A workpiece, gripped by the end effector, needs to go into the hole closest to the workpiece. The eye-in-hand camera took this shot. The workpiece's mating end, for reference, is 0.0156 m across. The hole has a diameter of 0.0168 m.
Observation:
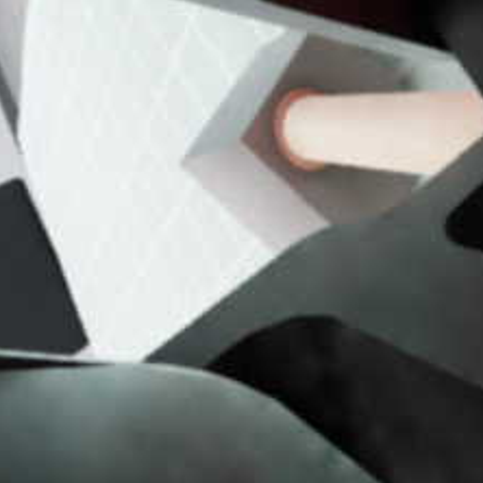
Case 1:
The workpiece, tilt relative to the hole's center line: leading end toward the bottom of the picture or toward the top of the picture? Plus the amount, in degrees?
Up, 11°
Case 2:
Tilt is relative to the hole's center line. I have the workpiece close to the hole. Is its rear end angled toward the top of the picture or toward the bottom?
Bottom
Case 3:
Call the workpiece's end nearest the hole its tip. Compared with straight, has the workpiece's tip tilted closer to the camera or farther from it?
Farther from the camera.
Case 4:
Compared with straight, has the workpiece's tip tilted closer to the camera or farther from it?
Farther from the camera.
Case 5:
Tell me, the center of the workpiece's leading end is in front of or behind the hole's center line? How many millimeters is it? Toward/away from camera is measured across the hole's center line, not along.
In front, 3 mm
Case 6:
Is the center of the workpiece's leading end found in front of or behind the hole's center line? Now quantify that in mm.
In front, 3 mm
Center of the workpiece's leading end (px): (303, 127)
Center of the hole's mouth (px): (307, 127)
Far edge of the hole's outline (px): (330, 119)
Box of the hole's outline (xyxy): [281, 96, 332, 160]
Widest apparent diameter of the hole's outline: 65 px
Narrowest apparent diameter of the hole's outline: 50 px
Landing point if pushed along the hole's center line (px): (299, 128)
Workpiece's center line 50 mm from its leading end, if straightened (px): (430, 80)
